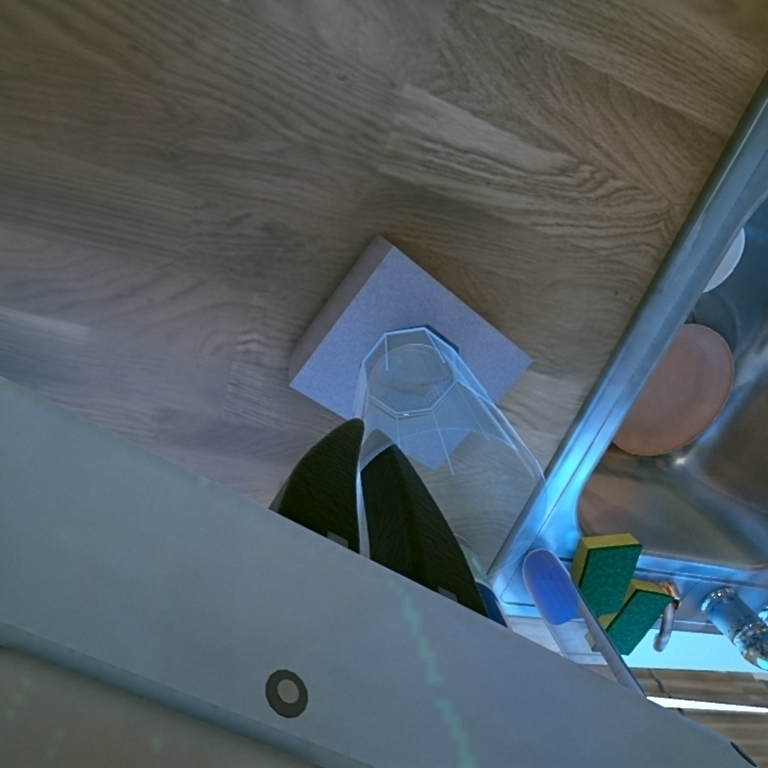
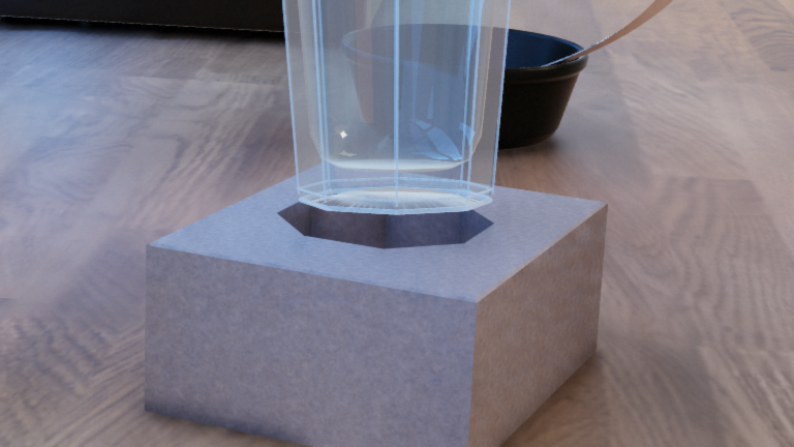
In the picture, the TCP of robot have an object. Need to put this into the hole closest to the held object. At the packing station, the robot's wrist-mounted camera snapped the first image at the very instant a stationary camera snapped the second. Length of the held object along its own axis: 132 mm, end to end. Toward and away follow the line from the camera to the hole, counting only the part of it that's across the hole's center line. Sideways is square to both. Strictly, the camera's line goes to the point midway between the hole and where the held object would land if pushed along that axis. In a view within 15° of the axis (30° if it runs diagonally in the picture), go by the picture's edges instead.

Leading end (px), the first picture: (409, 372)
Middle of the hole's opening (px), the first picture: (411, 374)
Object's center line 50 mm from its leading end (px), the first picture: (419, 410)
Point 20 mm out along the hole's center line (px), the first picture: (419, 387)
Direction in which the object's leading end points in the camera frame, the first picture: [-0.05, -0.43, 0.90]
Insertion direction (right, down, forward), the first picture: [-0.19, -0.42, 0.89]
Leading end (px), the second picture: (395, 203)
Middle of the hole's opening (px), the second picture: (385, 218)
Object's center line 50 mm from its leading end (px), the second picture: (396, 45)
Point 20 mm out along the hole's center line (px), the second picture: (388, 156)
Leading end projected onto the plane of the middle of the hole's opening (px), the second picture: (395, 215)
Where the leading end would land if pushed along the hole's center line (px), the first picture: (408, 369)
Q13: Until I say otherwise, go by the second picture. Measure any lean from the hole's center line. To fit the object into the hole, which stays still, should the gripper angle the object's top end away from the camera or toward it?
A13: Angle the top end 7 degrees toward the camera.
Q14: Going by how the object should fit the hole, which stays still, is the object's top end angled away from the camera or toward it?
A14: The top end is angled 7 degrees away from the camera.
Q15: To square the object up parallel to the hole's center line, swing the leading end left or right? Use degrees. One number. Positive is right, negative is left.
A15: -2
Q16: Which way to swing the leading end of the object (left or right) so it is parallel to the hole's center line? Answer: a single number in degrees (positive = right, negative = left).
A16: -2
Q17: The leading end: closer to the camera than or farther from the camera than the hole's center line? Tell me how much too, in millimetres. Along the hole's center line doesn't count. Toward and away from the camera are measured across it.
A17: Farther, 3.5 mm
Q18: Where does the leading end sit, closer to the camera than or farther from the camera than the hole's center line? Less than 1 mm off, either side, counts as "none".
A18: Farther
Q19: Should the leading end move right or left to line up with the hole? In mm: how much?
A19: Left, 3.0 mm
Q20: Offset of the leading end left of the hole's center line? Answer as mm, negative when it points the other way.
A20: -3.0
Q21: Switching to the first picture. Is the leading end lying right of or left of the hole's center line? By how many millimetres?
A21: Left, 0.4 mm
